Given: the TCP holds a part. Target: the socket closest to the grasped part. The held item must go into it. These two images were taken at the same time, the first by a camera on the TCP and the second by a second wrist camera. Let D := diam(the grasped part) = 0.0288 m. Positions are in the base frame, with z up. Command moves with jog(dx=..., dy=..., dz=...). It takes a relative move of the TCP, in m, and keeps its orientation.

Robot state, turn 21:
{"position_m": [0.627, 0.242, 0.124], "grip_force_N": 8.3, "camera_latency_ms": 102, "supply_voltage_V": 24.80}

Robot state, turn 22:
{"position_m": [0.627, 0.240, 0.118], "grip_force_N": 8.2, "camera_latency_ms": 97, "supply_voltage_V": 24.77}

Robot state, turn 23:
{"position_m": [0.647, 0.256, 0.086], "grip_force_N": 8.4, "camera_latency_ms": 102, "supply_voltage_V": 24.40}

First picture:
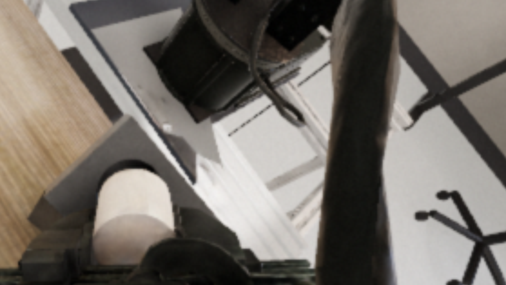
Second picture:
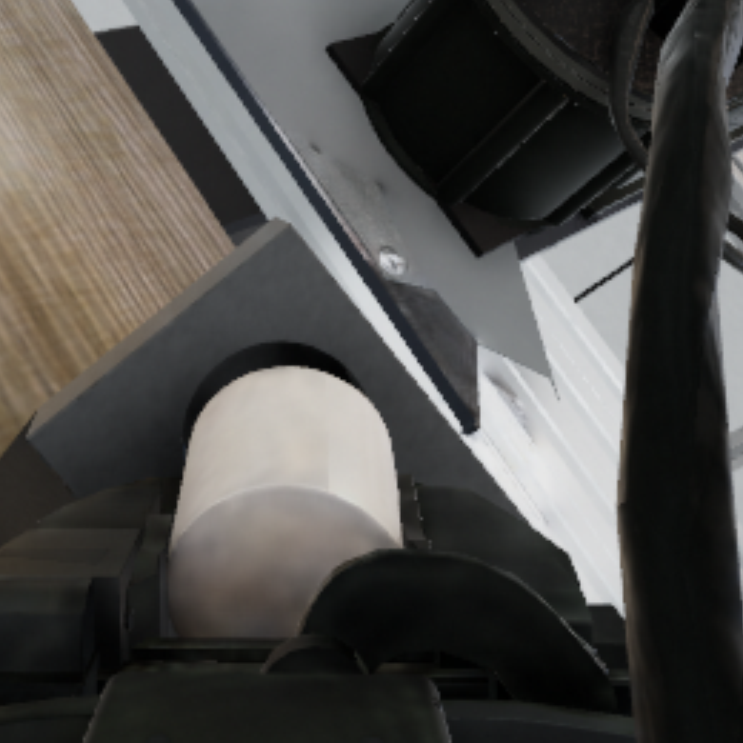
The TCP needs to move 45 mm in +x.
jog(dx=0.045, dy=0.000, dz=0.000)
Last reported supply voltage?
24.40 V
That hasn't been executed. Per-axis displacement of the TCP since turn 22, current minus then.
[0.020, 0.016, -0.032]
